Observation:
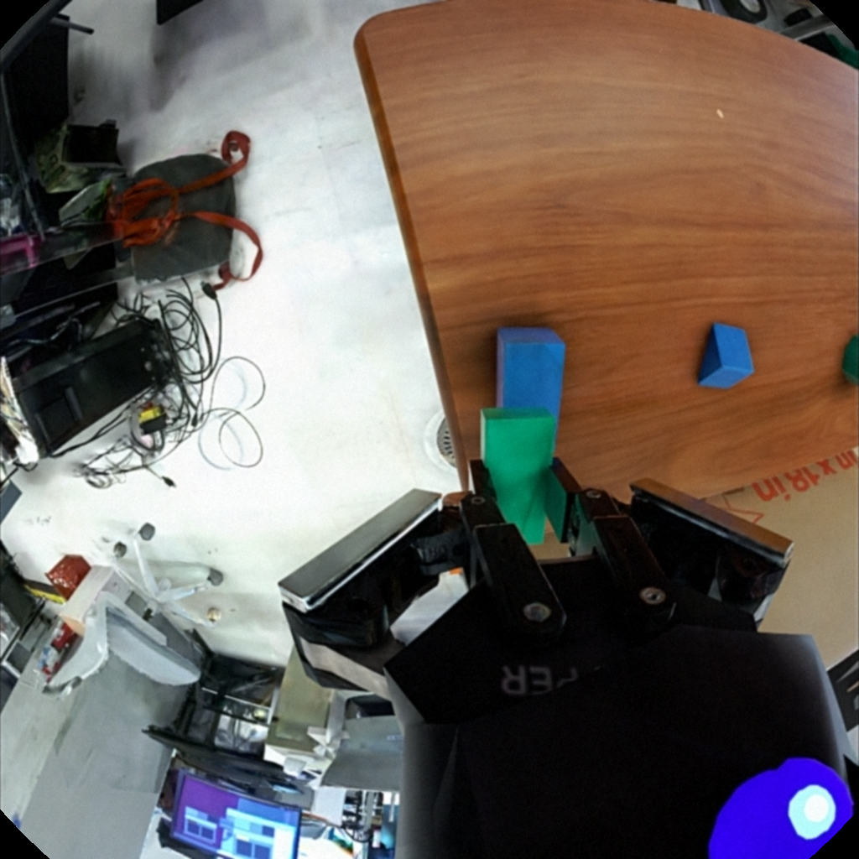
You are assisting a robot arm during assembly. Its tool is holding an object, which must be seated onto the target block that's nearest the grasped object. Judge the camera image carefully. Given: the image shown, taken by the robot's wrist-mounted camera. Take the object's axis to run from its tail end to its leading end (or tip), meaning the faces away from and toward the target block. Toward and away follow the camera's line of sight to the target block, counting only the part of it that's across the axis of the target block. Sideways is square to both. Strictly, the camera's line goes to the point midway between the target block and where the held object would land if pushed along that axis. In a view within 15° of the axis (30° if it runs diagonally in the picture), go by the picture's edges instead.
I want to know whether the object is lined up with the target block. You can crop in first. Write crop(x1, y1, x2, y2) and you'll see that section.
crop(360, 310, 680, 630)
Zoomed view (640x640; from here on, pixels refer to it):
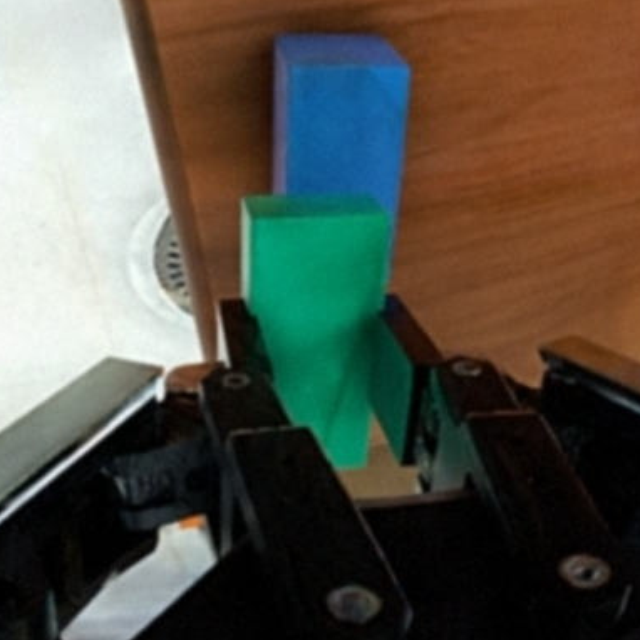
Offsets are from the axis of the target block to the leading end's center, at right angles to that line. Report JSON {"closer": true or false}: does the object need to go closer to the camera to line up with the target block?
{"closer": true}
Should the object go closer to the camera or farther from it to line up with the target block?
Closer
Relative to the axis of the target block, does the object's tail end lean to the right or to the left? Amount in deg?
5° right
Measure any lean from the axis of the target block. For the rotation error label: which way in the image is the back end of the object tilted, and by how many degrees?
Right, 5°
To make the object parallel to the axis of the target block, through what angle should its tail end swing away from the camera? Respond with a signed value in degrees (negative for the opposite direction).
7
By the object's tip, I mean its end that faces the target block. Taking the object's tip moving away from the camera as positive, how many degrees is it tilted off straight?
7°
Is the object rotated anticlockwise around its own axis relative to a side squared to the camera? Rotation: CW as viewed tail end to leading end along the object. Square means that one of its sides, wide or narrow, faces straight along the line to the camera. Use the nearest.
no
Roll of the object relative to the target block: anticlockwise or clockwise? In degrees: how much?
0°
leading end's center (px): (302, 323)
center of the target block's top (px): (344, 182)
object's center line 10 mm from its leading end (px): (310, 344)
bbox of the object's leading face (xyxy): [237, 192, 372, 438]
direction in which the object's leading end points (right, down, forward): [0.01, -0.34, 0.94]
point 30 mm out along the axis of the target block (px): (369, 242)
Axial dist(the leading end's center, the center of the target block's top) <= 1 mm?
no
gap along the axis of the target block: 0.0300 m
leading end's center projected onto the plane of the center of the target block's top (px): (287, 255)
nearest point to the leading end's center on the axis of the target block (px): (369, 242)
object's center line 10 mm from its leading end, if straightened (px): (308, 350)
